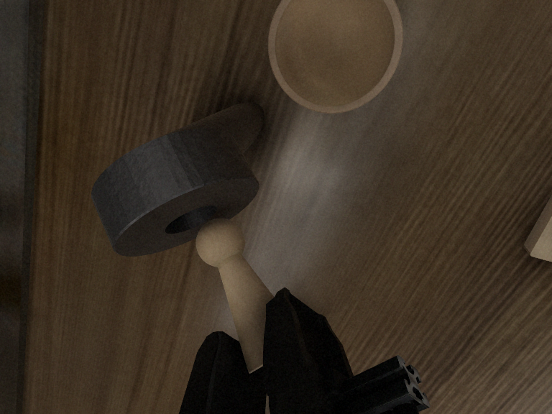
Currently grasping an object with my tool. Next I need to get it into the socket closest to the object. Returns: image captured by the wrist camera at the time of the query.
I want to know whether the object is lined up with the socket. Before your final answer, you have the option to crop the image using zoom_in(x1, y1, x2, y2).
zoom_in(90, 160, 310, 380)
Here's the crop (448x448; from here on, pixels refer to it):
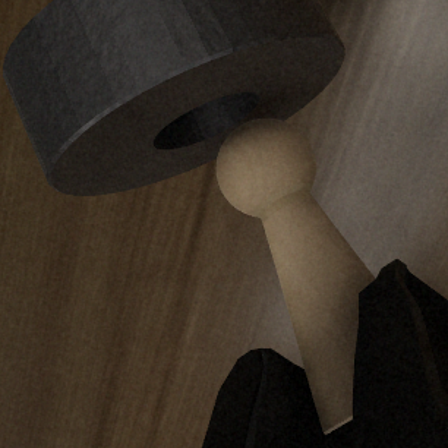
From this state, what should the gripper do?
Tilt the object's tail end 7° away from the camera, pivoting on its leading end. Shift the object 6 mm left and 5 mm towards the camera. Then guide it straight in.
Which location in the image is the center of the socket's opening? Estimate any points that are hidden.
(207, 121)
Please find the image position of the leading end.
(245, 126)
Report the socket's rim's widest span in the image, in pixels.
116 px
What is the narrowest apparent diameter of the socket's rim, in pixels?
33 px
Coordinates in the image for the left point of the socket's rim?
(154, 147)
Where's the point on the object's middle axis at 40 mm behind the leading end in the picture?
(333, 299)
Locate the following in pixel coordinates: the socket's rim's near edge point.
(198, 106)
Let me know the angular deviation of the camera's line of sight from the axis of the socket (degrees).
73°
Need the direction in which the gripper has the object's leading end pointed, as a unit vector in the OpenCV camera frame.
[-0.48, -0.81, 0.33]
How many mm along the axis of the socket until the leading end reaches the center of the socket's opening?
3 mm
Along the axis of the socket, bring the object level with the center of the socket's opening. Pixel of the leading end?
(239, 114)
